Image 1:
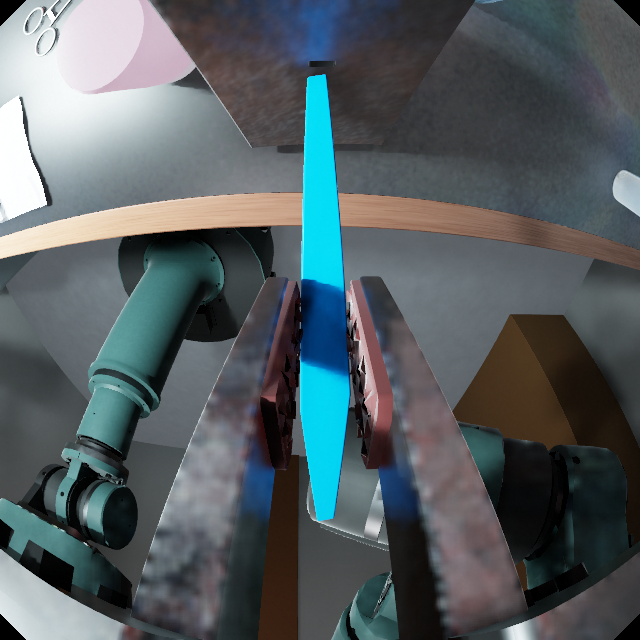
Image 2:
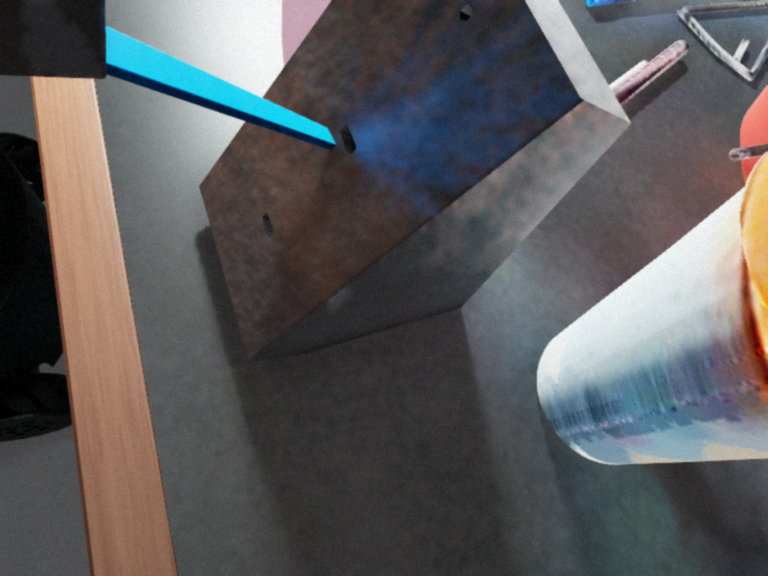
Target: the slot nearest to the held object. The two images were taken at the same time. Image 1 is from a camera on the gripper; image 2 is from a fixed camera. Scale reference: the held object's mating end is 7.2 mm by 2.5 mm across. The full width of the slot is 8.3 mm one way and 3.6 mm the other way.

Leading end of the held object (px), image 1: (317, 76)
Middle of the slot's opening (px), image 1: (321, 63)
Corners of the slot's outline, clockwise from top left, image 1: (308, 61), (335, 60), (335, 66), (308, 67)
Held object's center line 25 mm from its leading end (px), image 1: (319, 138)
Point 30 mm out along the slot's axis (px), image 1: (324, 145)
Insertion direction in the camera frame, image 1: [-0.02, -0.97, -0.22]
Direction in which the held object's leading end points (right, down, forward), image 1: [-0.02, -1.00, -0.06]
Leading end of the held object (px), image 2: (330, 139)
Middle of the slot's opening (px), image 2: (347, 139)
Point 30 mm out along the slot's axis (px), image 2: (250, 118)
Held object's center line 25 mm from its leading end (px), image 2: (258, 110)
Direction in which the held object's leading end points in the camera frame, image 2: [0.59, 0.05, 0.81]
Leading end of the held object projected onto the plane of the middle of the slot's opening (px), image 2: (340, 141)
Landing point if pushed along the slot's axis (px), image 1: (316, 68)
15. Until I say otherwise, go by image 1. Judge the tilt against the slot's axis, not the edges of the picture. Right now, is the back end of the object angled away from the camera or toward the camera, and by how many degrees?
Toward the camera, 10 degrees
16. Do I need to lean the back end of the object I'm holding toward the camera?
No.
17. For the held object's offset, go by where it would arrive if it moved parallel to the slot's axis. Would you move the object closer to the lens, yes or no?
Yes
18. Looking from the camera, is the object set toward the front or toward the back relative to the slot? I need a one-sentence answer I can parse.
It is set toward the back.
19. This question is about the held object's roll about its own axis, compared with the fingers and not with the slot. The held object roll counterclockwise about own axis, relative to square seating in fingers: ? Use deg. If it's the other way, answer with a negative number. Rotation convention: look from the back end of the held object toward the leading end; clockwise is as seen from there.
0
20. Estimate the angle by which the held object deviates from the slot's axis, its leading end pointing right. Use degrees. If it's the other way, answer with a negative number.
0
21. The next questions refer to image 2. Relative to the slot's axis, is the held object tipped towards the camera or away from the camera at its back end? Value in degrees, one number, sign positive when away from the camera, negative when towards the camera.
-7
